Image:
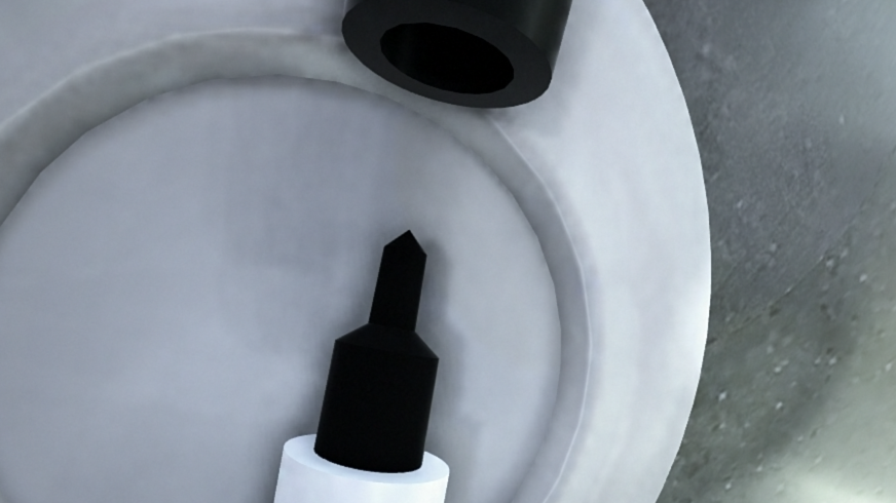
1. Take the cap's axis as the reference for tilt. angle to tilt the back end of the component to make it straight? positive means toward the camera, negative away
-6°
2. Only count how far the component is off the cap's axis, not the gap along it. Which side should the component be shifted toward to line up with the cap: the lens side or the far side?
the lens side
